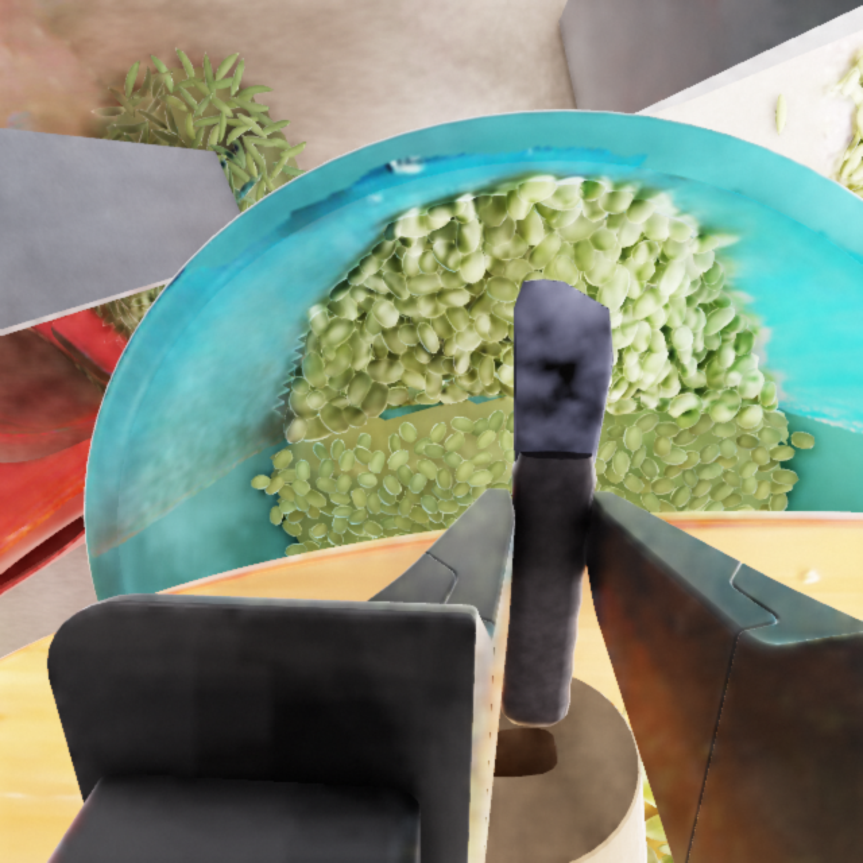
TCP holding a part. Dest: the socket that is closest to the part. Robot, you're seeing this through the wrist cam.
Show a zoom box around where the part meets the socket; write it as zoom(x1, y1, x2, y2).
zoom(350, 470, 660, 780)
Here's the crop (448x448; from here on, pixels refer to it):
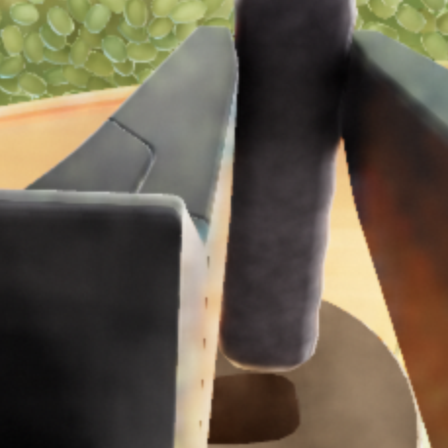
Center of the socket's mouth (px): [241, 407]
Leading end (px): [262, 358]
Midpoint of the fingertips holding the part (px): [277, 68]
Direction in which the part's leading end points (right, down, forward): [-0.01, 0.92, 0.39]
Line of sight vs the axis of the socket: 40°
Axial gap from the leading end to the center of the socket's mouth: 7.3 mm
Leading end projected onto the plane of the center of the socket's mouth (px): [268, 396]
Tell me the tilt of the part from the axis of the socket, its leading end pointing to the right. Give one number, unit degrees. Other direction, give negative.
-10
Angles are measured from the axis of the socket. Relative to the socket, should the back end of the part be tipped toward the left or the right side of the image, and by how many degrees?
Toward the left side, 10 degrees
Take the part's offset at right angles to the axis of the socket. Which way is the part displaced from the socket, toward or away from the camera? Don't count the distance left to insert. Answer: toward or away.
away
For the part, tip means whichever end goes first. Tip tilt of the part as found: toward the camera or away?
As found, the tip is tilted 2° away from the camera.
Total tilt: 10°
